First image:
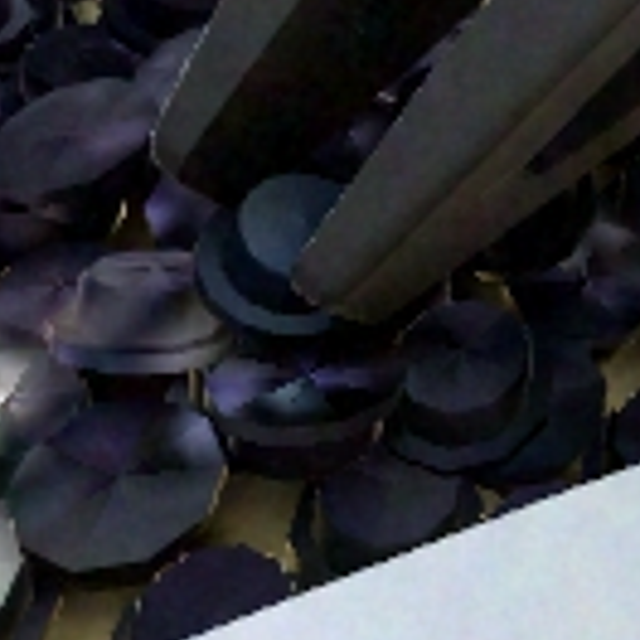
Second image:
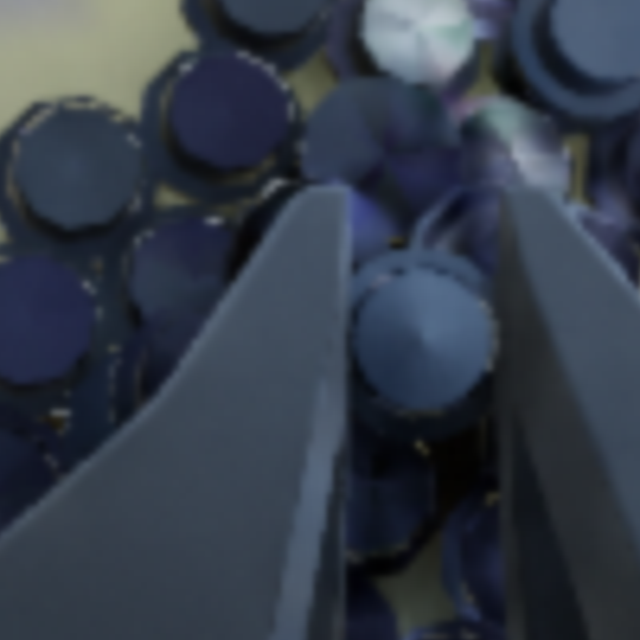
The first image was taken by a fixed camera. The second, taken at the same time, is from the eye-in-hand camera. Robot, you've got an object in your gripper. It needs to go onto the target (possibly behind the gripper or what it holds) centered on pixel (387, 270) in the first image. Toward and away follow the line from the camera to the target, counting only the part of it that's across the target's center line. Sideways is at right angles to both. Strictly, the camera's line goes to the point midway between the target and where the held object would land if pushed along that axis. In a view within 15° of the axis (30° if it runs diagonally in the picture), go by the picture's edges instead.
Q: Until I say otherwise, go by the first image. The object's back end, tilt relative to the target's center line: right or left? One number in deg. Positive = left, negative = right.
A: -14

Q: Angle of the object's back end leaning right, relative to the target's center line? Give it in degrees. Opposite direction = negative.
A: 14

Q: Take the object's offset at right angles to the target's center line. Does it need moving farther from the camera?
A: Yes.

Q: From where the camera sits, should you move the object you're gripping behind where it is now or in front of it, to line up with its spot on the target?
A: Behind

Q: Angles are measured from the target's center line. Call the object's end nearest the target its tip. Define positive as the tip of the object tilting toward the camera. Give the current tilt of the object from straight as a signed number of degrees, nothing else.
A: -5

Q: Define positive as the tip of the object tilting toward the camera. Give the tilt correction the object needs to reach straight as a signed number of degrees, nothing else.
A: 5

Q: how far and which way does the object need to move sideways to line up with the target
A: 7 mm right
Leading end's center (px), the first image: [286, 269]
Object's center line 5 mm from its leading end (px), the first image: [305, 223]
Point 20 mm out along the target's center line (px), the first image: [405, 69]
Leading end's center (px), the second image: [419, 344]
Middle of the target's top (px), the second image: [371, 483]
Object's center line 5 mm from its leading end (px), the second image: [422, 339]
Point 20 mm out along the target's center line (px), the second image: [452, 453]
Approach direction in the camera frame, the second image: [-0.24, 0.36, 0.90]
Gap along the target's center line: 6 mm
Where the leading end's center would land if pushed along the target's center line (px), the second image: [397, 357]
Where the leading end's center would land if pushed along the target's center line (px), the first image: [283, 327]
